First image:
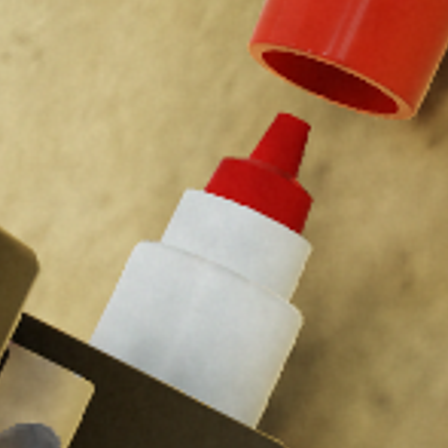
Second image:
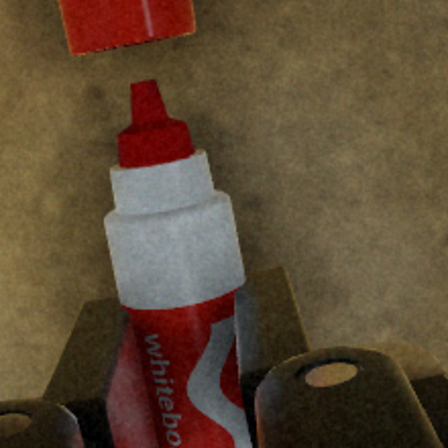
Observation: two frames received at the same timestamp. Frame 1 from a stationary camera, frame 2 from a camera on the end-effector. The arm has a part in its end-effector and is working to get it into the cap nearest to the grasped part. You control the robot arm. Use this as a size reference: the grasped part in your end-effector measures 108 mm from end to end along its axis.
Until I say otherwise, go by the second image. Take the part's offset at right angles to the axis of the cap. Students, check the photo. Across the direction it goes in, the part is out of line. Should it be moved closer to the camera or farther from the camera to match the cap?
Farther

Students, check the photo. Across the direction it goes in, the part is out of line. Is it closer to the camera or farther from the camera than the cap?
Closer
